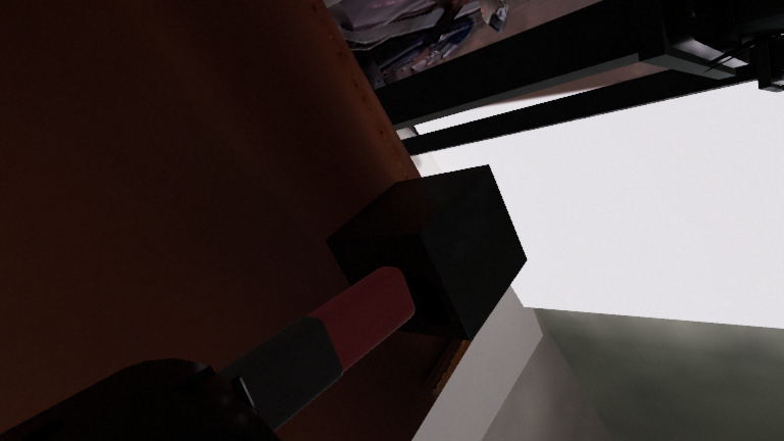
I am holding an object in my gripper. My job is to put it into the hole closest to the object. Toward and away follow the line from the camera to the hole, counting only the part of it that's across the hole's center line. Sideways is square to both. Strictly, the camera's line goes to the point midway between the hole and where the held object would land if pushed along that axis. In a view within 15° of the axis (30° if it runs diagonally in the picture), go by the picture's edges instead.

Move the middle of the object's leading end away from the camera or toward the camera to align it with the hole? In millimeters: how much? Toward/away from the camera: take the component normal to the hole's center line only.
Away, 3.1 mm

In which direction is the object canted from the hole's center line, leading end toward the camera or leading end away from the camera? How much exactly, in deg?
Away, 2°

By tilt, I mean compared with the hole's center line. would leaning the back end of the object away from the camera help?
yes

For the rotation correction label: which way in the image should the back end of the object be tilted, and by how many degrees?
Right, 8°

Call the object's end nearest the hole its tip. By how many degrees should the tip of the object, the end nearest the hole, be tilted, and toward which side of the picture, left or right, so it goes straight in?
8° to the left

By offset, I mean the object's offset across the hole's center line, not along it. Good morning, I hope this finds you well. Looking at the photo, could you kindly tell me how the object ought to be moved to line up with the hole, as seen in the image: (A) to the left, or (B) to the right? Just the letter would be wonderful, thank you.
B

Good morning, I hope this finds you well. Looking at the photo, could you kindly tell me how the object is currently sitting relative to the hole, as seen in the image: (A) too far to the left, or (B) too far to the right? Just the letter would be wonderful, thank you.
A

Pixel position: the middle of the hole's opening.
[428, 302]

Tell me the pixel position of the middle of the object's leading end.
[401, 287]

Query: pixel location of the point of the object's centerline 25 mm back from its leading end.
[350, 326]

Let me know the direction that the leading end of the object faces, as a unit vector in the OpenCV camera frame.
[0.67, -0.41, 0.62]

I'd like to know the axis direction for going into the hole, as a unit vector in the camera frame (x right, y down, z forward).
[0.58, -0.53, 0.62]

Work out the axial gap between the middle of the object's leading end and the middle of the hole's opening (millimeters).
5.2 mm

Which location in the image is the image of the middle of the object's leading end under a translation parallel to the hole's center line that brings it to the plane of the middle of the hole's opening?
[409, 278]
